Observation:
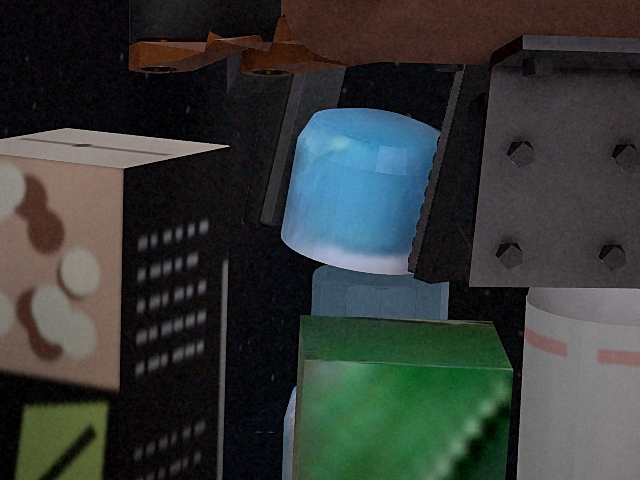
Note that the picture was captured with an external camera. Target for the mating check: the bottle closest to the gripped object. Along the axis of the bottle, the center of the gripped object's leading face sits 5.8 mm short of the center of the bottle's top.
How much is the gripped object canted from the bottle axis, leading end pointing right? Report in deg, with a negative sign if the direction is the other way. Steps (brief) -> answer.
Leading end at (359,247)
30 mm back along its center line: (380,128)
If it were straight, that would be at (364,124)
The difference has a component of 16.5 px right
At about 4.17 px/mm, that's 16.5 / 4.17 = 4.0 mm
Its back end leans asin(4.0 / 30) = 8° that way, so its leading end points left
=> -8
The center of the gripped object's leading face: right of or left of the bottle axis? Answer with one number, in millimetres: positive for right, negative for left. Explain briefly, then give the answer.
Leading end at (359,247), bottle at (381,273)
Gap along the axis ≈ 5.8 mm
Pushed straight on, it lands at (358,270)
Its miss has a component of 23.0 px left
Scale that way ≈ 4.12 px/mm
Offset = 23.0 / 4.12 = 5.6 mm
=> -5.6
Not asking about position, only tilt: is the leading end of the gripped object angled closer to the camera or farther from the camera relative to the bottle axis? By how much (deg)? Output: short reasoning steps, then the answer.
If it were straight, the gripped object would be seen about 80° from end-on
It's seen about 73° from end-on
Its back end leans 80 - 73 = 7° closer to the camera, so its leading end points farther from the camera
=> Farther, 7 degrees
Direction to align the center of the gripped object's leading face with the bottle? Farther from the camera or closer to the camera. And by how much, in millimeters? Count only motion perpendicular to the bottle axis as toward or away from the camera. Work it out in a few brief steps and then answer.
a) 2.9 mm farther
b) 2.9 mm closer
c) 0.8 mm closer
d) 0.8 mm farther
Leading end at (359,247), bottle at (381,273)
Gap along the axis ≈ 5.8 mm
Pushed straight on, it lands at (358,270)
Its miss has a component of 2.3 px farther from the camera
Scale that way ≈ 0.8 px/mm
Offset = 2.3 / 0.8 = 2.9 mm
=> b
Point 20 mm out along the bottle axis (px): (384,192)
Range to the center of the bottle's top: 51.8 cm
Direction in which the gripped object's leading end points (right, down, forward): [-0.16, 0.94, 0.29]
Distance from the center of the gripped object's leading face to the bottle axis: 6.3 mm
